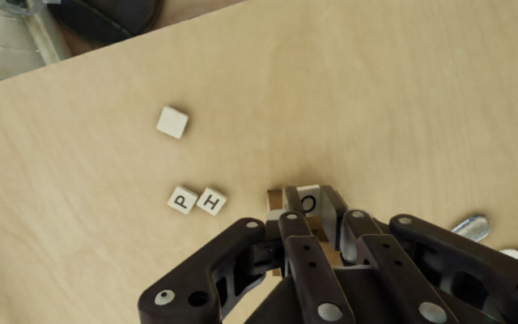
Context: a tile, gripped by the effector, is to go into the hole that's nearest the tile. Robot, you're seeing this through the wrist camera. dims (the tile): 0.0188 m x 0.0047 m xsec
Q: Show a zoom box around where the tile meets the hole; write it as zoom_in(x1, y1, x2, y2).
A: zoom_in(280, 160, 380, 260)
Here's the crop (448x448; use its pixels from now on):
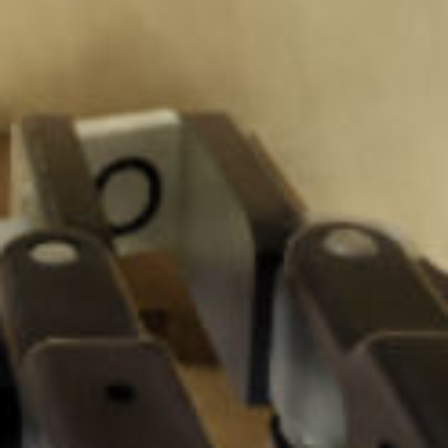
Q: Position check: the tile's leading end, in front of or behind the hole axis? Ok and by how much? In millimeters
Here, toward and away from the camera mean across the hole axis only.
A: 4.6 mm behind
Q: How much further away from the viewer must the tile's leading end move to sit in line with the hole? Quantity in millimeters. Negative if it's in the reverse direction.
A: -4.6
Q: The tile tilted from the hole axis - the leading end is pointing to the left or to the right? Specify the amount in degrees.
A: 1° right
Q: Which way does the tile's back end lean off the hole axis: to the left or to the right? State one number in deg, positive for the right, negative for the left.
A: -1
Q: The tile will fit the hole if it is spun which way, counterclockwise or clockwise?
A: clockwise
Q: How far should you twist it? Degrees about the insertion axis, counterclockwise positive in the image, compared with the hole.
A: -18
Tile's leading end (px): (113, 250)
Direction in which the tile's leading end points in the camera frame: [0.01, 0.95, 0.30]
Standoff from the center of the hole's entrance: 8.6 mm
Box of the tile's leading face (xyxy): [42, 231, 182, 269]
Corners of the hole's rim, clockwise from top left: (19, 309), (169, 309), (180, 335), (24, 335)
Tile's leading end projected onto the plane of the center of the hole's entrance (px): (109, 305)
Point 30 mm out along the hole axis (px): (110, 115)
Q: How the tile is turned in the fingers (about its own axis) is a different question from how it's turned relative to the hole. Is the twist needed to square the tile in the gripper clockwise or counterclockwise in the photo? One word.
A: clockwise
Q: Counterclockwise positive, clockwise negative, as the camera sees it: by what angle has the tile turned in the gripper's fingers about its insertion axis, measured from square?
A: 17°
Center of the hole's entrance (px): (98, 322)
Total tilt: 1°
